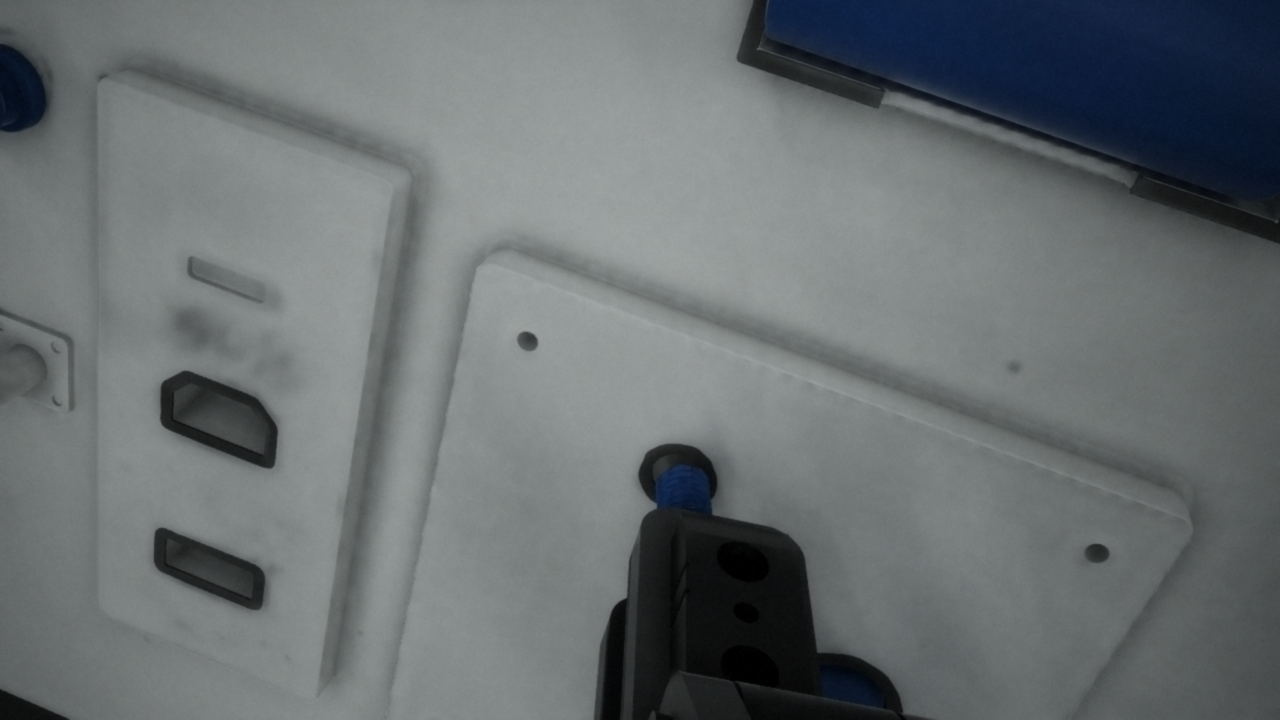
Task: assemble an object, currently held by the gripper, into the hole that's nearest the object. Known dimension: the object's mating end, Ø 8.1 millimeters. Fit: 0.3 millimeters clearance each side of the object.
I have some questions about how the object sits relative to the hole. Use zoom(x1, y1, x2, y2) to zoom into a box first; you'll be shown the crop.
zoom(620, 410, 770, 560)
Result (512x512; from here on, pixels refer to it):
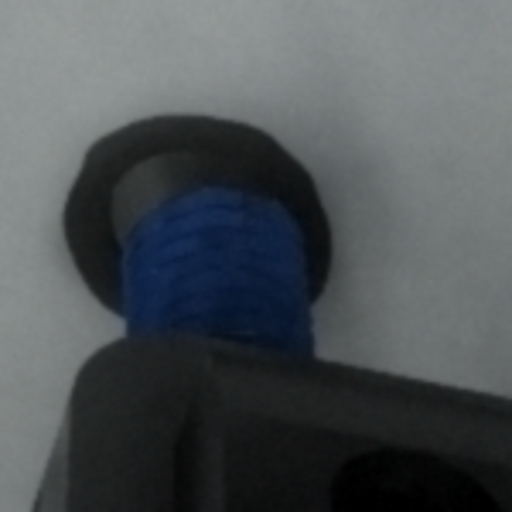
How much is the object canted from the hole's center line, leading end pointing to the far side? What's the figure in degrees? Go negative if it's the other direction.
-3
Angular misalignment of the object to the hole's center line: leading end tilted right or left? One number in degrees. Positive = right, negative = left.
-19
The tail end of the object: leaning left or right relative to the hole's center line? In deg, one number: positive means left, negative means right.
-19
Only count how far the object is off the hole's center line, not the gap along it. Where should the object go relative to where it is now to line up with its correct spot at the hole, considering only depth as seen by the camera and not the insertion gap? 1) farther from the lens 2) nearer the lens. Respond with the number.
1
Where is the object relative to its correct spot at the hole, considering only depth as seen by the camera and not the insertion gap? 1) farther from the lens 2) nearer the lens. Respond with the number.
2
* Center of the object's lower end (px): [212, 248]
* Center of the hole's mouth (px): [198, 233]
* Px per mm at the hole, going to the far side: 17.7
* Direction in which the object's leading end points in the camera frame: [-0.03, -0.59, 0.81]
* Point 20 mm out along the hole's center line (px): [88, 488]
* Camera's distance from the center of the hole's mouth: 17.3 cm
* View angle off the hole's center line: 35°
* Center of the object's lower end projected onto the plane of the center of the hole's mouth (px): [235, 193]
